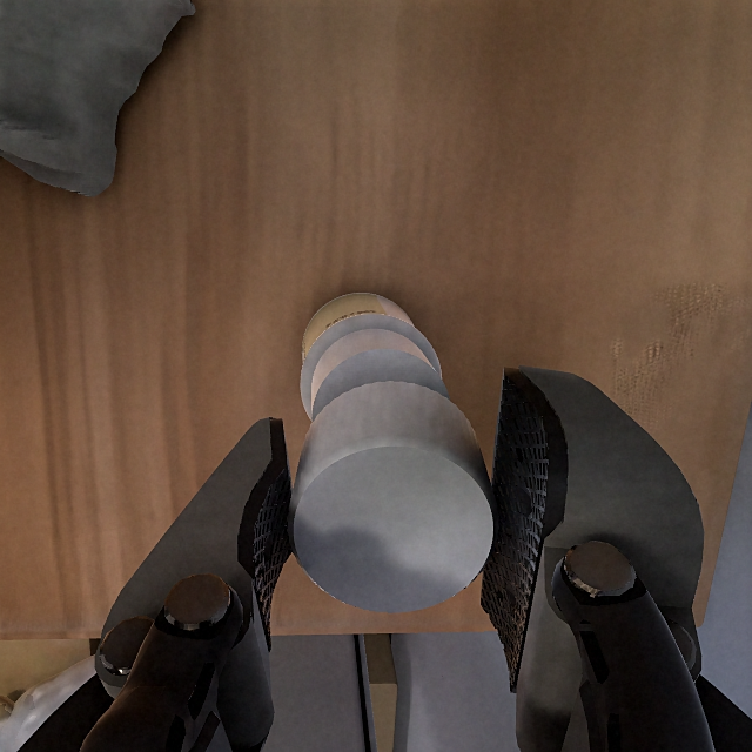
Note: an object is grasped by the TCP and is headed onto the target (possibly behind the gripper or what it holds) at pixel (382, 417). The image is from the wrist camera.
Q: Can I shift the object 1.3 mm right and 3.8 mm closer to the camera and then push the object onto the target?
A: No. Swing the object's tail end 7.5 deg right and 4.8 deg closer to the camera, pivoting on its leading end. Then make that move, and slide it straight on.
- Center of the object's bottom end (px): x=390, y=463
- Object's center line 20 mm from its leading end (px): x=392, y=520
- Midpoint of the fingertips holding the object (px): x=390, y=428
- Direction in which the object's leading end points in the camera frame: [0.00, -0.38, 0.92]
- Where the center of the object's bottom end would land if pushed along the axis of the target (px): x=381, y=433
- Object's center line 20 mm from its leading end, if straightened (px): x=404, y=508
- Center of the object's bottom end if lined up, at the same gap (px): x=391, y=444
